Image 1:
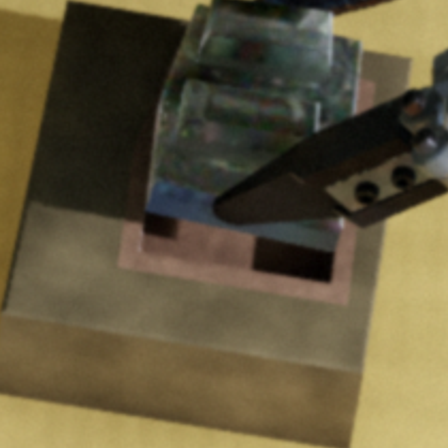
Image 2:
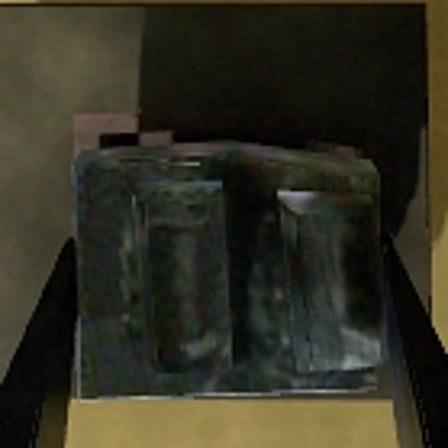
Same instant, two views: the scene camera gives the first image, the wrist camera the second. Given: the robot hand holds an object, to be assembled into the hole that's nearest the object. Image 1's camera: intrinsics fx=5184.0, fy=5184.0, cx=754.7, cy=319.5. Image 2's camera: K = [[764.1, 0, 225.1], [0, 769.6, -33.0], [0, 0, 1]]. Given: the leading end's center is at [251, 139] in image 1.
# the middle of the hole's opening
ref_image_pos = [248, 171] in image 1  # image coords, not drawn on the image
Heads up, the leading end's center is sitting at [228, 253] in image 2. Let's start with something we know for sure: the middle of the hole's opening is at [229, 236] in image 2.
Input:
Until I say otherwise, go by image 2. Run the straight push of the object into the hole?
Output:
Not yet. Swing the object's tail end 6° nearer to the camera, pivoting on its leading end. Then push it straight in.
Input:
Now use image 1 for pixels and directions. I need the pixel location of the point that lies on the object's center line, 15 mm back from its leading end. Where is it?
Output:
[264, 98]
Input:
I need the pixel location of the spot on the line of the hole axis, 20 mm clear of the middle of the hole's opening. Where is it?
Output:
[256, 116]
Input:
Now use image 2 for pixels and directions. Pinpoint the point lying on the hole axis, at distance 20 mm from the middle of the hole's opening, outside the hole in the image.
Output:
[228, 269]
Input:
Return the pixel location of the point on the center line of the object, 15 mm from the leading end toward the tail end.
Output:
[227, 290]
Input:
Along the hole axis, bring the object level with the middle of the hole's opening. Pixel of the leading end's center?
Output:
[229, 235]
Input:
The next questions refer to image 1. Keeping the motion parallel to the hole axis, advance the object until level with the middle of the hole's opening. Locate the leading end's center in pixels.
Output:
[246, 172]
